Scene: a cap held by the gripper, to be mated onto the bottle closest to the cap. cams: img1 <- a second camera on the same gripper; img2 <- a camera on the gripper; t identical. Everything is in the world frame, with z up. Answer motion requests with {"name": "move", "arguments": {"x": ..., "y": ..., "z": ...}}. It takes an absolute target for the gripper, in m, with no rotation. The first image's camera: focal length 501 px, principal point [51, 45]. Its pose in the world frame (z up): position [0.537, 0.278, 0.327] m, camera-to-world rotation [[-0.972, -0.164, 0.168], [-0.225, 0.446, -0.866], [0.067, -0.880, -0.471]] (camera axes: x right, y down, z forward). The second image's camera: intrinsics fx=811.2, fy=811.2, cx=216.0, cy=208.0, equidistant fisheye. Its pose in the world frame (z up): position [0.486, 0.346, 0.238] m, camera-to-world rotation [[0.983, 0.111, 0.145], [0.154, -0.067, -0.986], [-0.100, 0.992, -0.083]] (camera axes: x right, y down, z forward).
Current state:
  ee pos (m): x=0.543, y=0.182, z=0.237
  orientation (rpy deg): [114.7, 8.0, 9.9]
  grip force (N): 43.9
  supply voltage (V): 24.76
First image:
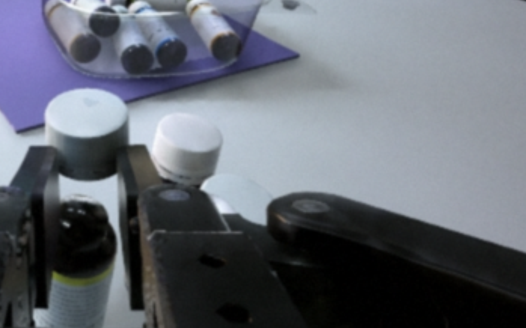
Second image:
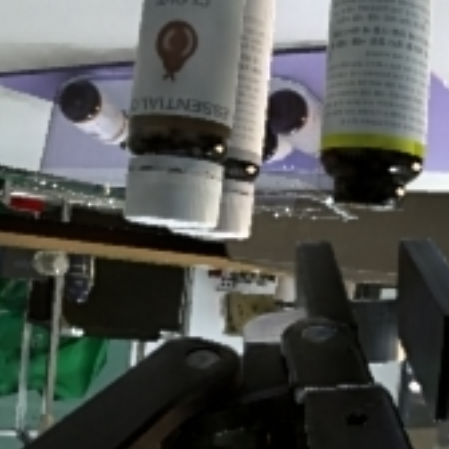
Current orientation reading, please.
[114.7, 8.0, 9.9]

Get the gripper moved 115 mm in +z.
{"name": "move", "arguments": {"x": 0.543, "y": 0.182, "z": 0.352}}
